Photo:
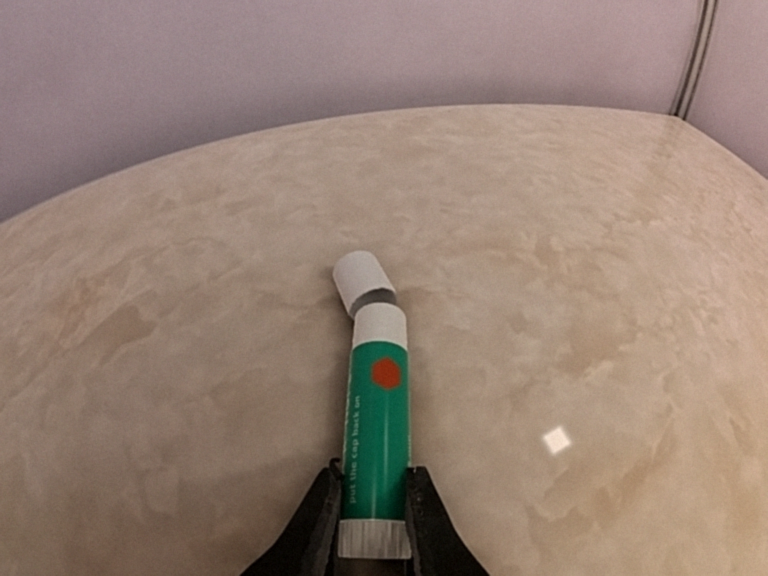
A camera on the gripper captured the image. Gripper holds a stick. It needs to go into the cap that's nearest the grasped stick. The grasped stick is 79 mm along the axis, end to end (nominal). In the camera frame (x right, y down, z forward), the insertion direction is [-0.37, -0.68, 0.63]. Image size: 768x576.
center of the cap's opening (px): [373, 306]
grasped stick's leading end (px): [380, 318]
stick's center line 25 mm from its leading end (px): [378, 381]
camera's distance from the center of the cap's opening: 13.5 cm
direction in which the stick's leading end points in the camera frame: [0.01, -0.74, 0.67]
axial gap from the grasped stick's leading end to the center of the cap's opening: 0.007 m
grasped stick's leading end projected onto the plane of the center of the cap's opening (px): [373, 303]
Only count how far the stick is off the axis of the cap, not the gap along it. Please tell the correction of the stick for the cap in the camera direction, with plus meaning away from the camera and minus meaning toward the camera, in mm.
+2 mm
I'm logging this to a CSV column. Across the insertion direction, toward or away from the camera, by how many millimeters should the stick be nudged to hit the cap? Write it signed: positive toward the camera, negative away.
-2
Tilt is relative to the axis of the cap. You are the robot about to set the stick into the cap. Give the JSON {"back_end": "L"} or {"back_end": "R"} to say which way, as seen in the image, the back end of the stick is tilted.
{"back_end": "L"}
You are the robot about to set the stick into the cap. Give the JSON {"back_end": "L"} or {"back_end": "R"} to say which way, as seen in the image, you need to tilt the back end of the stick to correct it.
{"back_end": "R"}
